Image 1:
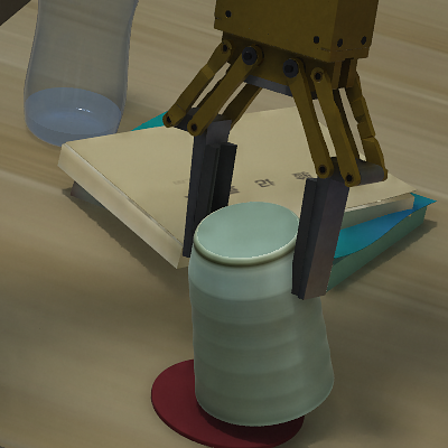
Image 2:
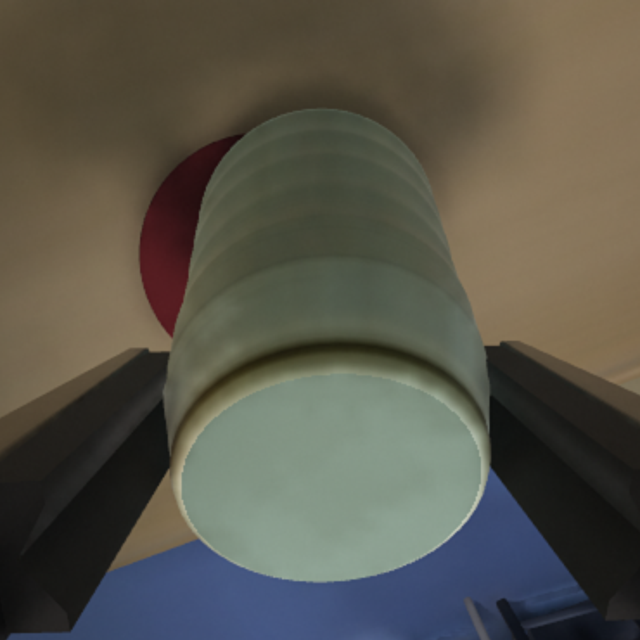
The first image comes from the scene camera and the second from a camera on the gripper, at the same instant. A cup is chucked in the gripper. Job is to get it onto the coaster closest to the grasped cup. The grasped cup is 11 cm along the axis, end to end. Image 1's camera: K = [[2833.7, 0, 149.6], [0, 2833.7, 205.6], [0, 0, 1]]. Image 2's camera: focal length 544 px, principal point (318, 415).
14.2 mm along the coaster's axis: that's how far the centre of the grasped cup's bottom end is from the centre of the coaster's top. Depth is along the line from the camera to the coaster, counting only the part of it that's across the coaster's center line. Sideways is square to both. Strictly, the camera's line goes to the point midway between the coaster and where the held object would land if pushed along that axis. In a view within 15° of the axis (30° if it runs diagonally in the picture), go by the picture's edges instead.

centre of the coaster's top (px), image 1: (228, 400)
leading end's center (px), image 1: (264, 385)
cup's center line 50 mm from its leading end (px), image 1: (258, 315)
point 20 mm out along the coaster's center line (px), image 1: (232, 372)
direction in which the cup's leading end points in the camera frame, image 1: [0.09, 0.84, 0.54]
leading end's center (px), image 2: (317, 245)
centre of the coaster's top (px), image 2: (270, 271)
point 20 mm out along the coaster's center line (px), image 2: (276, 288)
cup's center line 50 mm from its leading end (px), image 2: (324, 323)
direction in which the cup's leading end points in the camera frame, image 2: [-0.04, -0.66, 0.75]
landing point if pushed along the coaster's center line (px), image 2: (311, 235)
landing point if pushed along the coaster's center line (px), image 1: (261, 405)
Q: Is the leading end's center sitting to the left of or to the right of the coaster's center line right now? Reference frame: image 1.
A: right
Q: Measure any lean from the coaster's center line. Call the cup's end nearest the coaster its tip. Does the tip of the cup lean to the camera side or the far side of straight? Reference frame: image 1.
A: It leans to the far side, by 4.4°.
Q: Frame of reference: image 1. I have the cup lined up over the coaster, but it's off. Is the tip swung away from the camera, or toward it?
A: Away from the camera.
